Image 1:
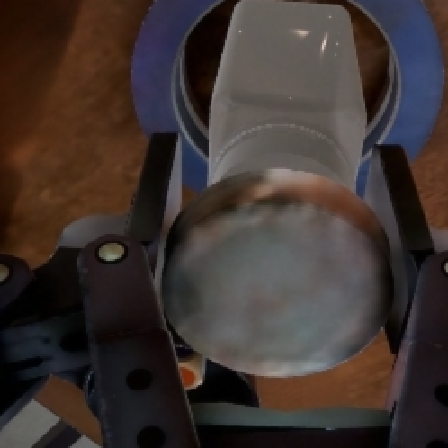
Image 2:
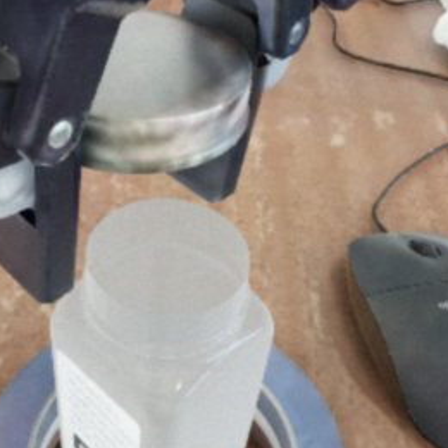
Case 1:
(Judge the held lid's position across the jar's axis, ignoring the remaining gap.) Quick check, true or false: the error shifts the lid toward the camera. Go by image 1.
True
